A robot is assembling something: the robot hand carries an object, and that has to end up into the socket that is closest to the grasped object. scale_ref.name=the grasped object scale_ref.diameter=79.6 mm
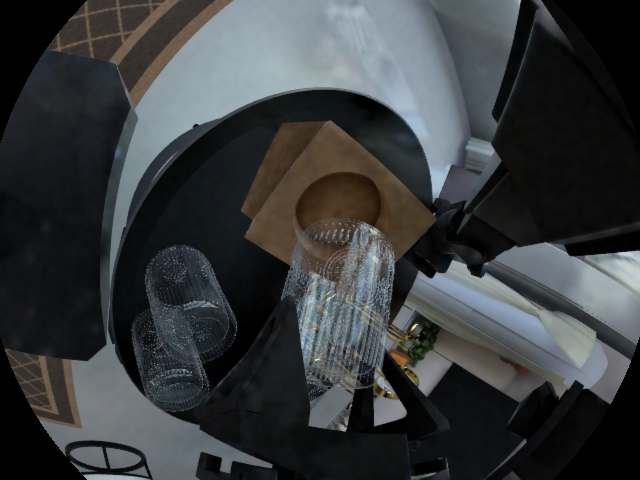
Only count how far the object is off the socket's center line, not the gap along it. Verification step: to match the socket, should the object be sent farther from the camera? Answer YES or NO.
NO
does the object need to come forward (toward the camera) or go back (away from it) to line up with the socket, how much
forward, 23.0 mm
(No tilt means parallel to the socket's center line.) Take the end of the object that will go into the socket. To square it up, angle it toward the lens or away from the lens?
Away from the lens
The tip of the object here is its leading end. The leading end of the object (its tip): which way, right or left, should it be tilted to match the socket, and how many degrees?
Left, 19°
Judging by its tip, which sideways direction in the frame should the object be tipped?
Left
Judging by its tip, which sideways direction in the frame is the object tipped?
Right
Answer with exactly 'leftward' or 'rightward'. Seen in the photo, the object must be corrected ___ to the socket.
rightward
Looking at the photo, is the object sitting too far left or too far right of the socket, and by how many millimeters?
Too far left, 7.0 mm
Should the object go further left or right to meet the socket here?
right
